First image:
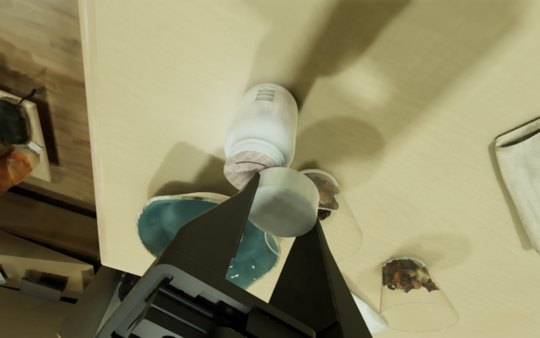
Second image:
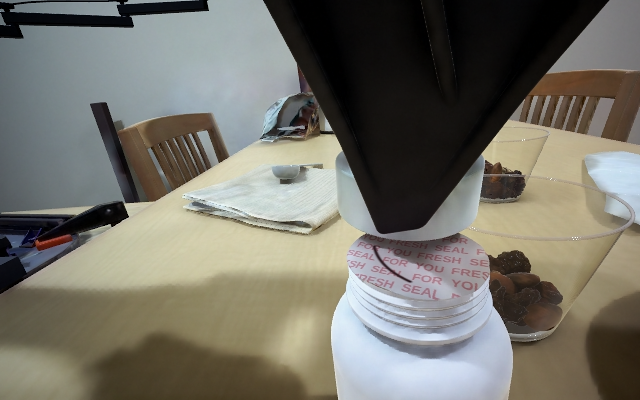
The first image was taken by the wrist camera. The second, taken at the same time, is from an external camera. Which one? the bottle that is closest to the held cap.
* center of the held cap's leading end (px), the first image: (284, 194)
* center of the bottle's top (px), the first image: (252, 175)
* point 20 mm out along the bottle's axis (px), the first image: (246, 198)
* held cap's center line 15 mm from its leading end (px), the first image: (279, 211)
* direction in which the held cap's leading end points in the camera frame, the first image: [0.24, -0.62, 0.75]
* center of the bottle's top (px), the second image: (416, 252)
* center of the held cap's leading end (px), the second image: (403, 203)
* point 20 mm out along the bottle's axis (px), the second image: (416, 181)
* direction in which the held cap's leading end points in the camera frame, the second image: [0.09, 0.89, 0.45]
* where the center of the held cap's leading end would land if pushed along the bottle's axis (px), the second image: (403, 217)
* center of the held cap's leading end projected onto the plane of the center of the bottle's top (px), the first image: (284, 188)
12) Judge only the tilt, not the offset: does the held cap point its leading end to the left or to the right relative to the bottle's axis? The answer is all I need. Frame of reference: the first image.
right
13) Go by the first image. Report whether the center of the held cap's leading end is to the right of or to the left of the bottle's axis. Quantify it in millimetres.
right, 21.7 mm
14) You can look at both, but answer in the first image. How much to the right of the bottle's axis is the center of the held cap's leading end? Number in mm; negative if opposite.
21.7
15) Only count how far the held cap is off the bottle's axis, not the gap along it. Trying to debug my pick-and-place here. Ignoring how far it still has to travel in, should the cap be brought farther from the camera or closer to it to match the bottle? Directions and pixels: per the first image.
Closer
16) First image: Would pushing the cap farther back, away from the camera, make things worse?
Yes
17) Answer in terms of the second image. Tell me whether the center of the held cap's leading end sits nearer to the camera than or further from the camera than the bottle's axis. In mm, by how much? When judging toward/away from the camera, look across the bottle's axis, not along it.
further, 22.4 mm
